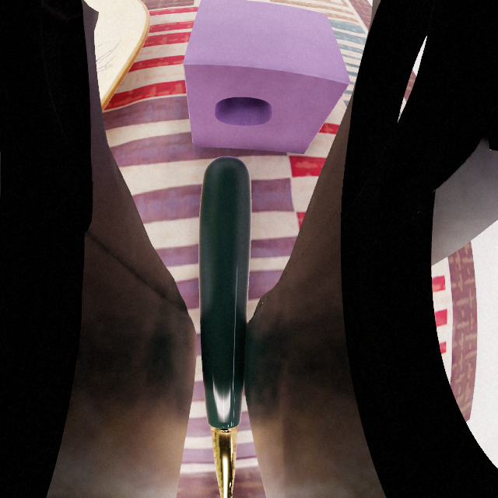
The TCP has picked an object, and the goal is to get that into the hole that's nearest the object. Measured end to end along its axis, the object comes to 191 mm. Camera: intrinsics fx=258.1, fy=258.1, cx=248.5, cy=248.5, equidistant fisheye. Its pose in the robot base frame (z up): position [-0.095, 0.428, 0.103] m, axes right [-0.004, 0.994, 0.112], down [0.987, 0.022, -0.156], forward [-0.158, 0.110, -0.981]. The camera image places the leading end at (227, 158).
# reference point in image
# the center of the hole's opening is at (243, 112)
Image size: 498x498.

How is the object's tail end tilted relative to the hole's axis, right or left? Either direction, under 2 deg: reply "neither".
neither

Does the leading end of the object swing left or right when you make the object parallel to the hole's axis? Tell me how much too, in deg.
0 deg

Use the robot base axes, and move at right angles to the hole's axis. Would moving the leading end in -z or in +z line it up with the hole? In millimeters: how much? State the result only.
+z, 0.6 mm

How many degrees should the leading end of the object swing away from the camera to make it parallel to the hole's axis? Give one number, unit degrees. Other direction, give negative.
0

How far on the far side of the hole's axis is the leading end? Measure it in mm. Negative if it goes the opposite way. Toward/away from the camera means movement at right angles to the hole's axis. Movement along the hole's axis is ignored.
+0.4

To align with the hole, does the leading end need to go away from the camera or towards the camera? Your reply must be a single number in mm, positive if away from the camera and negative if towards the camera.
-0.4

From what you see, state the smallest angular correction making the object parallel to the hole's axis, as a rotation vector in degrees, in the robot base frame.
[0, 0, 0]

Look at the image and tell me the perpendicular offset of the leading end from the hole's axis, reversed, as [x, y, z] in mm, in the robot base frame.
[0.0, 4.8, 0.6]

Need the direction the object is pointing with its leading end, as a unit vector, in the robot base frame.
[-1.00, 0.01, 0.00]

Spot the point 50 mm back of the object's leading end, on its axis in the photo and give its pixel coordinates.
(223, 318)

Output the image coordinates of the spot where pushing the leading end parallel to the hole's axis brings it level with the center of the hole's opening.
(229, 112)
